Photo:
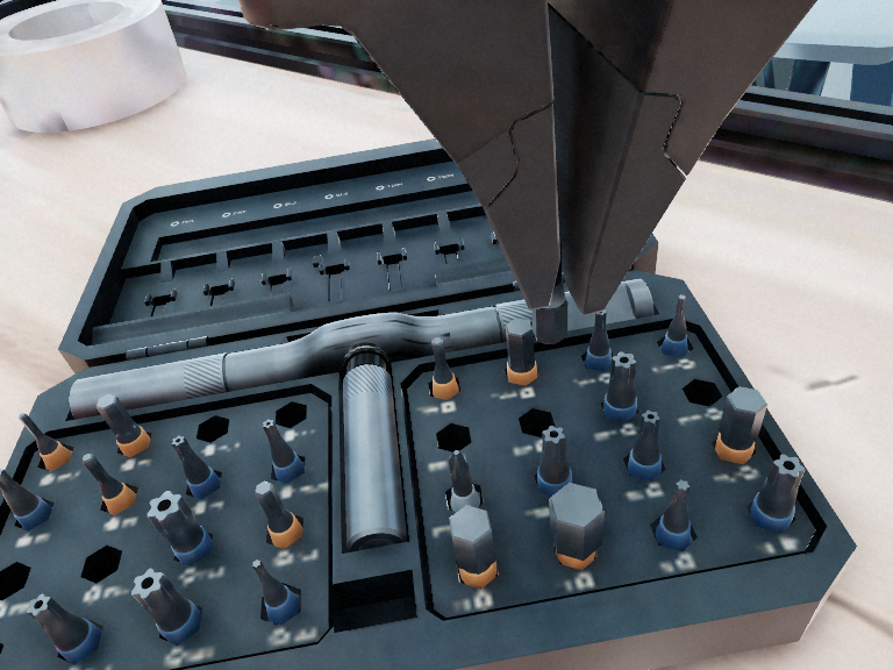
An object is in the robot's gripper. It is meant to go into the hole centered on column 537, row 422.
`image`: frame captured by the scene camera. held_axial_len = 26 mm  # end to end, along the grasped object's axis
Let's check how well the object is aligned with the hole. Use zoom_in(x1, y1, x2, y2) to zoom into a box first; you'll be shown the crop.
zoom_in(420, 290, 620, 490)
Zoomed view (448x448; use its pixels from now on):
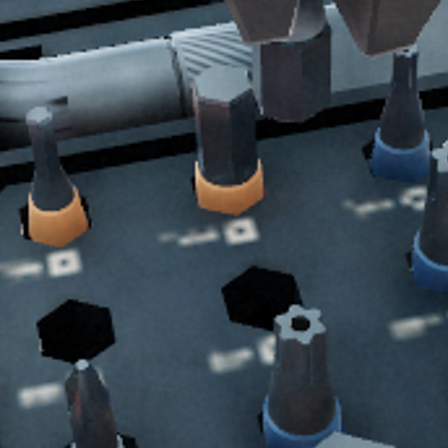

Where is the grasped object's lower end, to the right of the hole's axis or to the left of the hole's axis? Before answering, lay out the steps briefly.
Leading end at (291, 101), hole at (262, 297)
Gap along the axis ≈ 16.0 mm
Pushed straight in, it lands at (293, 219)
Its miss has a component of 33.7 px to the right
Scale that way ≈ 10.43 px/mm
Offset = 33.7 / 10.43 = 3.2 mm
Answer: Right

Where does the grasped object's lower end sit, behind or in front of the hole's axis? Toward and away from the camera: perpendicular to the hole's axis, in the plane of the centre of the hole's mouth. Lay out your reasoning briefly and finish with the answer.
Leading end at (291, 101), hole at (262, 297)
Gap along the axis ≈ 16.0 mm
Pushed straight in, it lands at (293, 219)
Its miss has a component of 77.3 px away from the viewer
Scale that way ≈ 7.81 px/mm
Offset = 77.3 / 7.81 = 9.9 mm
Answer: Behind
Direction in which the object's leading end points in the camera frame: [0.10, 0.74, 0.67]
